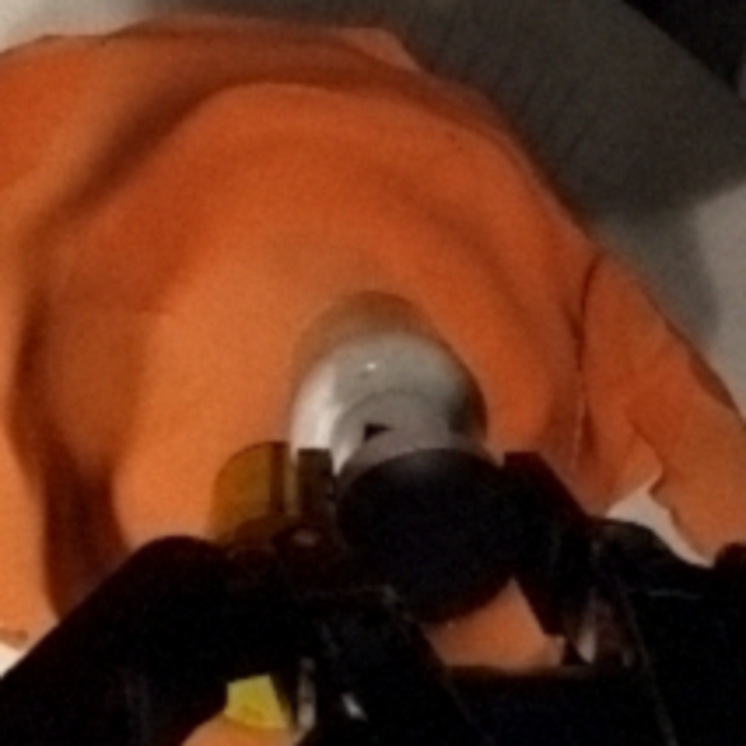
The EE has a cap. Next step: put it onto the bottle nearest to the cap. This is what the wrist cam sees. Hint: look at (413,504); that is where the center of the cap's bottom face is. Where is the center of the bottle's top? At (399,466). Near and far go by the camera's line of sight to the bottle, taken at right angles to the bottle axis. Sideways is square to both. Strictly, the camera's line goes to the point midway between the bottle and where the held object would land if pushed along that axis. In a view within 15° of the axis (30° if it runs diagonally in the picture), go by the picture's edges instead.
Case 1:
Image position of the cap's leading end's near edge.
(388,429)
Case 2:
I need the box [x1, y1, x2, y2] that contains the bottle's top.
[336, 406, 463, 523]
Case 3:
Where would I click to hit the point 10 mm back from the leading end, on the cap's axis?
(422,525)
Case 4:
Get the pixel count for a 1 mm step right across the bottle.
4.0
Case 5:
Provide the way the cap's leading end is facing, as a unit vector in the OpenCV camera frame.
[-0.01, -0.38, 0.93]
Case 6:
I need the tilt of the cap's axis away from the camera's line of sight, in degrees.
27.5
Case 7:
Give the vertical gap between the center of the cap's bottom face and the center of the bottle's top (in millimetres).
30.5
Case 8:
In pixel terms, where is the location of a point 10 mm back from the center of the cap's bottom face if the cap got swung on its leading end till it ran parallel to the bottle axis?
(421,525)
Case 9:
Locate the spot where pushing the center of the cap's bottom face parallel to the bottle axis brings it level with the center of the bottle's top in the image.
(395,451)
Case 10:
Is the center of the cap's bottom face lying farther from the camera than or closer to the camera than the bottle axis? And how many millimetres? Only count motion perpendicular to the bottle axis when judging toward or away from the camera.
4.3 mm closer
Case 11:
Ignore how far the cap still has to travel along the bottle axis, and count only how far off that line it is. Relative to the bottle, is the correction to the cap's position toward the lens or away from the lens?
Away from the lens
